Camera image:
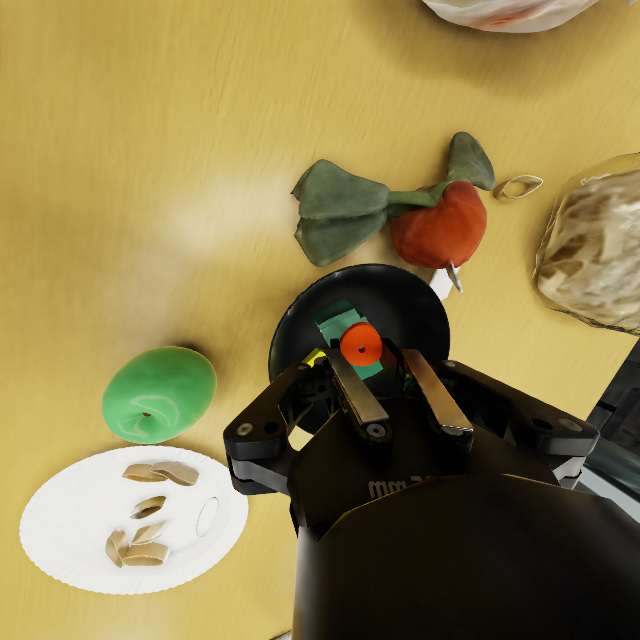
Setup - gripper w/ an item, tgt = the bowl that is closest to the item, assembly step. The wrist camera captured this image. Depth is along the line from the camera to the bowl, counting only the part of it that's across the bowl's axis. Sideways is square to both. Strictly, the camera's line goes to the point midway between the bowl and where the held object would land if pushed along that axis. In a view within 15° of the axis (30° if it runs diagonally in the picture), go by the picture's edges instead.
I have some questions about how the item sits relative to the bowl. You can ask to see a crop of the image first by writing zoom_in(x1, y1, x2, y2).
zoom_in(140, 140, 530, 530)
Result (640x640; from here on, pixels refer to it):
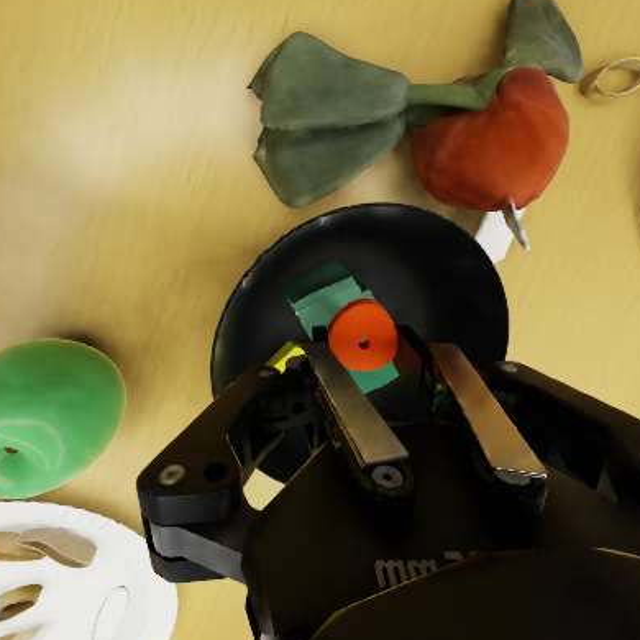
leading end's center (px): [359, 331]
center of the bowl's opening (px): [371, 365]
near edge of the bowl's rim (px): [264, 256]
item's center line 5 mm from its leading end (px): [361, 336]
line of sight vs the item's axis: 30°
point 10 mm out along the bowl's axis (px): [379, 374]
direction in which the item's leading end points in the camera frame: [-0.01, -0.37, 0.93]
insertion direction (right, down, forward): [-0.19, -0.25, 0.95]
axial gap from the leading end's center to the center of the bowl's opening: 5.3 mm
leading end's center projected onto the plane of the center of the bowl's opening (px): [356, 328]
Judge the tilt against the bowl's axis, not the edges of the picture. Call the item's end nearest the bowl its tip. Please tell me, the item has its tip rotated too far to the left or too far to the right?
Too far to the right.
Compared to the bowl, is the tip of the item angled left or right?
Right.
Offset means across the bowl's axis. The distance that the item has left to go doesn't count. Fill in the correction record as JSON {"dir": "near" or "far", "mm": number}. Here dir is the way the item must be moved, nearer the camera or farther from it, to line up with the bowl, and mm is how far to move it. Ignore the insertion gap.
{"dir": "far", "mm": 23.3}
